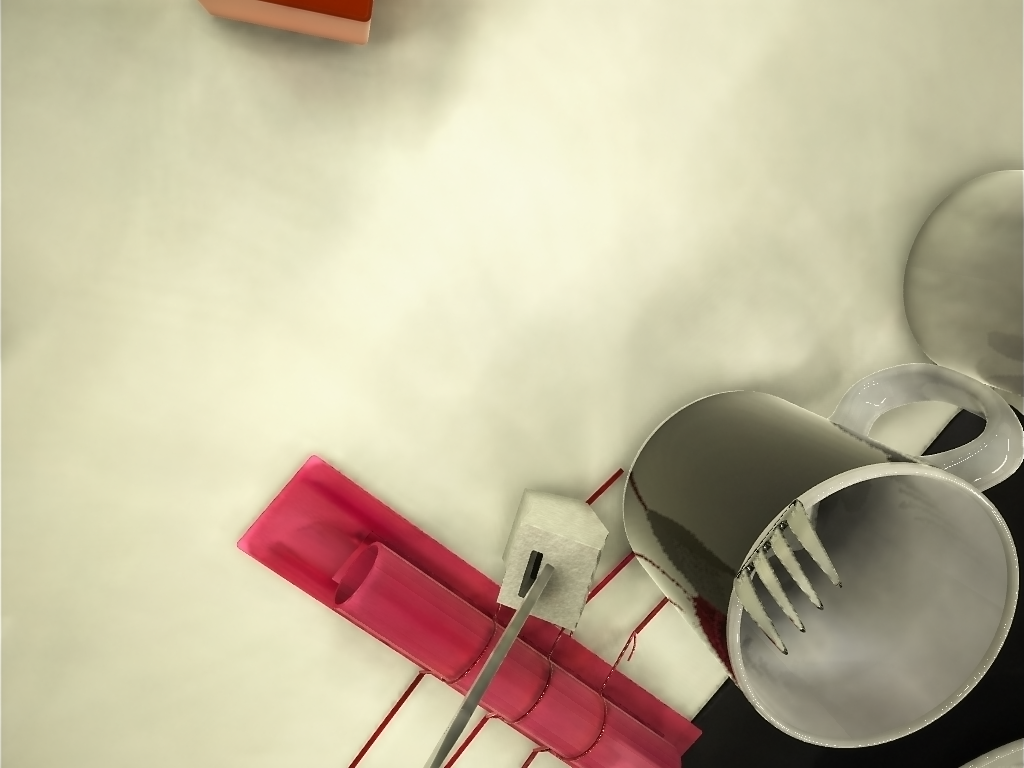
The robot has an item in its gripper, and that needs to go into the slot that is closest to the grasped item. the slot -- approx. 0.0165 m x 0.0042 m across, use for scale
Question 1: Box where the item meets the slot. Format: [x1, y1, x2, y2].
[480, 530, 600, 650]
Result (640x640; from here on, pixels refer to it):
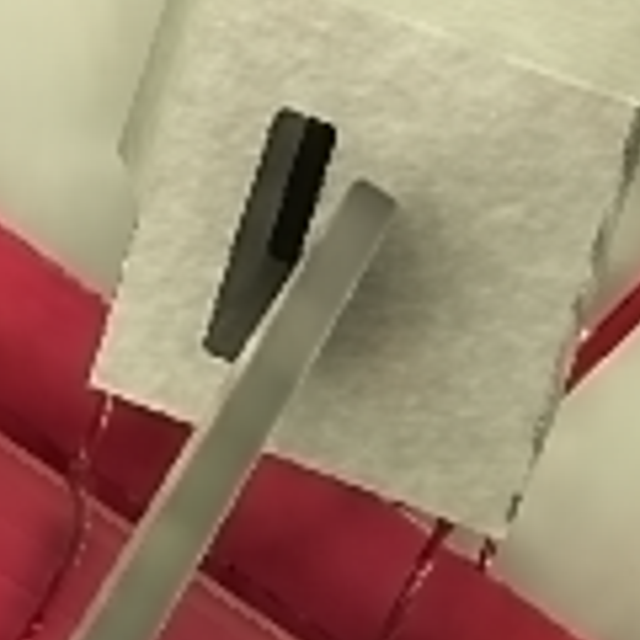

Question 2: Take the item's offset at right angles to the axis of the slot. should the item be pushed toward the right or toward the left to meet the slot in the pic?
toward the left

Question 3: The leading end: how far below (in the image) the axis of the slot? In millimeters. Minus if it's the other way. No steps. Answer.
+2

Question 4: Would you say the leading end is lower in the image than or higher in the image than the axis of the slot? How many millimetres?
2 mm lower

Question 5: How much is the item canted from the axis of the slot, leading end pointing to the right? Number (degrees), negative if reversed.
-1

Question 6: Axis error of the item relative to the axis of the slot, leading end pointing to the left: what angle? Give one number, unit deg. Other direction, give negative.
+1

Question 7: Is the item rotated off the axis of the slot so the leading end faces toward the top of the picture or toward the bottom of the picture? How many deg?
0 deg

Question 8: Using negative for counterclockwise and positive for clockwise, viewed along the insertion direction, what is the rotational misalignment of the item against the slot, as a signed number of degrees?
+15°

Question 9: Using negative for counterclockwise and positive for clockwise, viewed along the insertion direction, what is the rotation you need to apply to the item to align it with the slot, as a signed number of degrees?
-15°

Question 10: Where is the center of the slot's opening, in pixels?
(269, 239)

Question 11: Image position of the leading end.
(324, 272)

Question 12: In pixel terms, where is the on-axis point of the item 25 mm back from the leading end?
(251, 397)

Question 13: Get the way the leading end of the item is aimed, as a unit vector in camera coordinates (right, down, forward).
[0.20, -0.06, 0.98]

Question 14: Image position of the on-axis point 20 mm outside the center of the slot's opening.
(204, 336)

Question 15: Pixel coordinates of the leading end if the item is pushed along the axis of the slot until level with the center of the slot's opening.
(325, 270)

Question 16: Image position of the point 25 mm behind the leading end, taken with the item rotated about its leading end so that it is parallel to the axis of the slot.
(246, 398)
